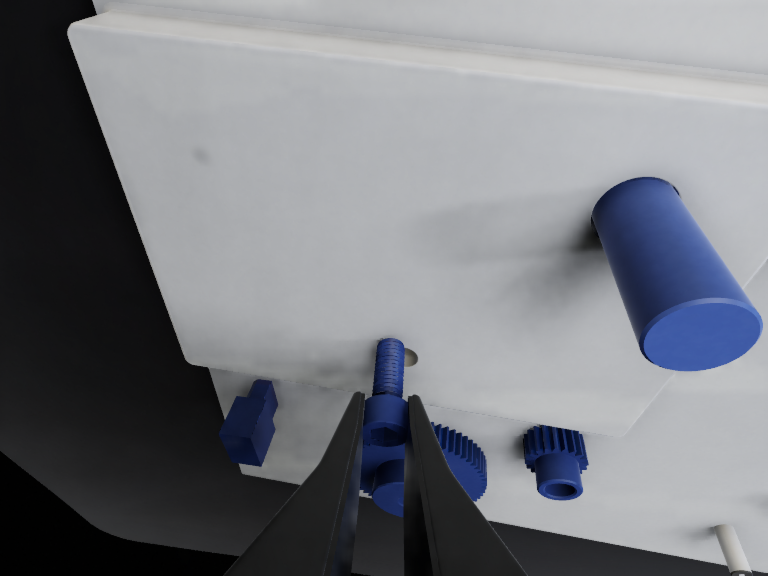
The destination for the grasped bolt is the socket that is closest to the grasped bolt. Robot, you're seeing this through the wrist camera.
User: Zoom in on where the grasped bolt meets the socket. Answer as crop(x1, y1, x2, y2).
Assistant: crop(310, 310, 470, 470)
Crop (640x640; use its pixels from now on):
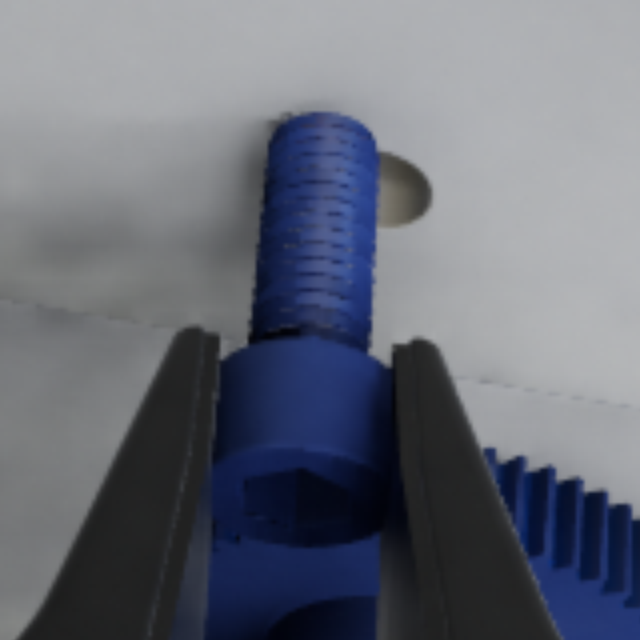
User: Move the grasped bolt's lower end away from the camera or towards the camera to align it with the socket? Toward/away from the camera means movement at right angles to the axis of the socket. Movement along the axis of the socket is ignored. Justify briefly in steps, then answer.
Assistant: Leading end at (324, 147), socket at (371, 191)
Gap along the axis ≈ 1.1 mm
Pushed straight in, it lands at (326, 137)
Its miss has a component of 45.3 px towards the camera
Scale that way ≈ 8.67 px/mm
Offset = 45.3 / 8.67 = 5.2 mm
Answer: Away
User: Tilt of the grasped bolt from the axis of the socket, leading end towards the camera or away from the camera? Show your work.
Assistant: If it were straight, the grasped bolt would be seen about 49° from end-on
It's seen about 52° from end-on
Its tail end leans 52 - 49 = 3° away from the camera, so its leading end points towards the camera
Answer: Towards
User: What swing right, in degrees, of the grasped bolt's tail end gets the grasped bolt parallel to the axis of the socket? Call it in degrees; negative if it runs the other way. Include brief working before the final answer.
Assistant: Leading end at (324, 147)
20 mm back along its center line: (306, 386)
If it were straight, that would be at (280, 375)
The difference has a component of 26.9 px right
At about 15.2 px/mm, that's 26.9 / 15.2 = 1.8 mm
Its tail end leans asin(1.8 / 20) = 5° that way, so its leading end points left
Answer: -5
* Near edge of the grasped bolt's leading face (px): (330, 111)
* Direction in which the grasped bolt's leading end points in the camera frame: [0.07, -0.69, 0.72]
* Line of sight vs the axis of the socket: 50°
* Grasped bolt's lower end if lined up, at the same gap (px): (370, 202)
